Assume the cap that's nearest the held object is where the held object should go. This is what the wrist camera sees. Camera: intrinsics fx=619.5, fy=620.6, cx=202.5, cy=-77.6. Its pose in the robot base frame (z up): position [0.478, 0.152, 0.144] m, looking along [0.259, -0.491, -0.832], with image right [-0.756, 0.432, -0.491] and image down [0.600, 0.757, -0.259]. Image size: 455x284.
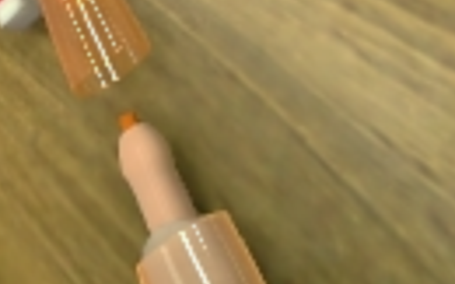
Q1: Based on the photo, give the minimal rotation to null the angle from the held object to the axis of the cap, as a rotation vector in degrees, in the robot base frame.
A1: [-3, 0, 0]

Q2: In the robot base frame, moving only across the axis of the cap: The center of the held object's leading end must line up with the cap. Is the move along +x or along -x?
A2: -x

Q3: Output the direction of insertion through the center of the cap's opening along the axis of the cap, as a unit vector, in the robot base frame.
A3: [0.06, -1.00, 0.00]

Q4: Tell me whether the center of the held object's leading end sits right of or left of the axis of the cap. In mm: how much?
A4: 1.6 mm left

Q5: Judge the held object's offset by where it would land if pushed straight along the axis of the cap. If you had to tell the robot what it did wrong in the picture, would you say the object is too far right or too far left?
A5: I'd say it's too far left.

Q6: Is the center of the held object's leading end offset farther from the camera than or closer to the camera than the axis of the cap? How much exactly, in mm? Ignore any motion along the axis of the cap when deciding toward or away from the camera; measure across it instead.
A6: Can't tell exactly from this view: probably between 1.0 mm farther and 11.0 mm farther. I'd look again from closer, or from another side.
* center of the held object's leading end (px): [125, 112]
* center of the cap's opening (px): [112, 70]
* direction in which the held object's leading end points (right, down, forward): [-0.45, -0.71, 0.54]
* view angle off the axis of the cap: 67.2 degrees
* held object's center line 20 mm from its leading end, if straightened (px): [159, 184]
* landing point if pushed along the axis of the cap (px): [108, 76]
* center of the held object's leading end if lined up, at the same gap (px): [129, 106]
